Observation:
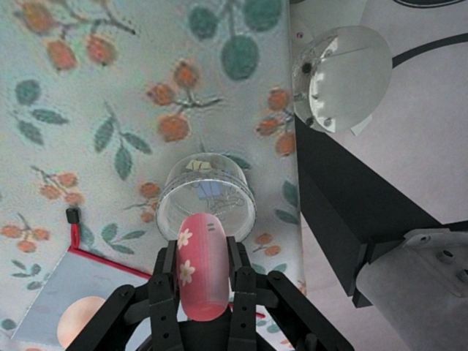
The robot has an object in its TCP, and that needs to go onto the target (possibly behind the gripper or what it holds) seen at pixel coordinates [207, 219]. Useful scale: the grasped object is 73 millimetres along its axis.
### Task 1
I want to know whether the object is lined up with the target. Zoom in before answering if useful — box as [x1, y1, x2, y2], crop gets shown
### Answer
[90, 50, 370, 330]
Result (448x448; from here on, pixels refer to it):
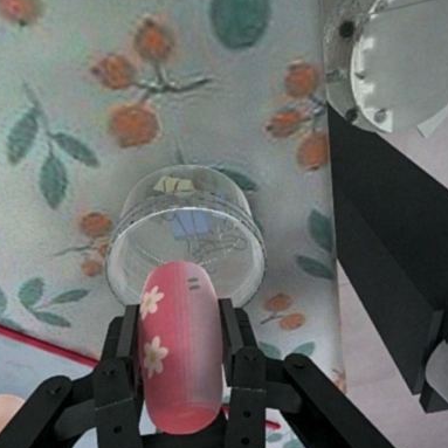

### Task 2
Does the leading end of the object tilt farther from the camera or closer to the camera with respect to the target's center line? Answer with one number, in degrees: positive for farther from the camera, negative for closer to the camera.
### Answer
-11

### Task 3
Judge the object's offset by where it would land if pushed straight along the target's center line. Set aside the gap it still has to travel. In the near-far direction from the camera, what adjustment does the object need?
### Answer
Move it farther from the camera.
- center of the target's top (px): (187, 271)
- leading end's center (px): (177, 280)
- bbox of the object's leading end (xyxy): [145, 260, 208, 298]
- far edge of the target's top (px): (186, 326)
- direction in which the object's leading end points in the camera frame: [-0.16, -0.66, 0.74]
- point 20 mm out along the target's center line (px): (188, 296)
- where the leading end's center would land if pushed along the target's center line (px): (177, 264)
